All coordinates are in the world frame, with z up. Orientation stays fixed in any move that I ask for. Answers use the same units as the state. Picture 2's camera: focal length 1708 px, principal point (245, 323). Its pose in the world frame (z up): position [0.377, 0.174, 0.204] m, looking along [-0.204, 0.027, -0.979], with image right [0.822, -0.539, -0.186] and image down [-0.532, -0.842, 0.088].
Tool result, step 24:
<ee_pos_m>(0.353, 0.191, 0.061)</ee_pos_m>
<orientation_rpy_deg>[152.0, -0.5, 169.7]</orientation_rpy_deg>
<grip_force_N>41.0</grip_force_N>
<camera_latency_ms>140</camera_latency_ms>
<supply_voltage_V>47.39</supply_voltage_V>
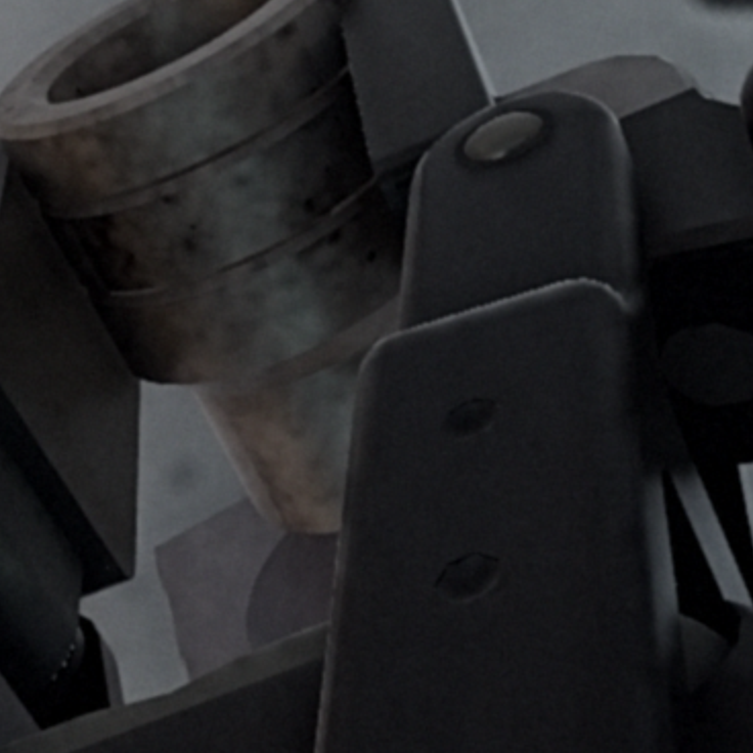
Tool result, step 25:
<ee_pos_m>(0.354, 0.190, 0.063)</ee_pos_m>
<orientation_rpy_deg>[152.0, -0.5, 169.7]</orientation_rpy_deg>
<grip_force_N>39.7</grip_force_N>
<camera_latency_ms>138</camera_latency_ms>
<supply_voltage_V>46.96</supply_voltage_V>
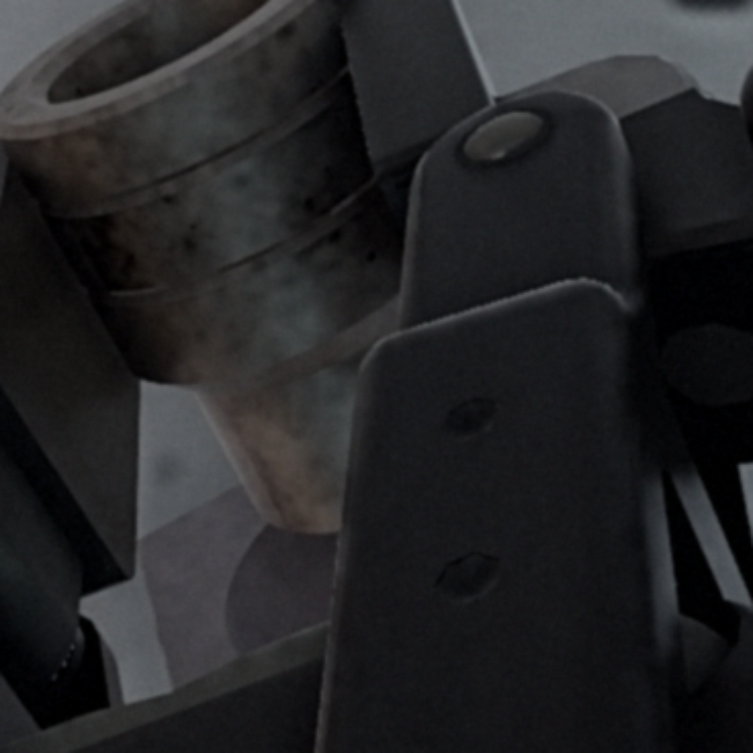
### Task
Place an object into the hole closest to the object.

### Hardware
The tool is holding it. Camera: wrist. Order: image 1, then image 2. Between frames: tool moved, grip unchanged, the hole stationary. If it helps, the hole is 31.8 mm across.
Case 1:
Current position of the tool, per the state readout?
(0.354, 0.190, 0.063)
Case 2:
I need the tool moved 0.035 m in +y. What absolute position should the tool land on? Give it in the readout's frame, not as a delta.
(0.354, 0.225, 0.063)
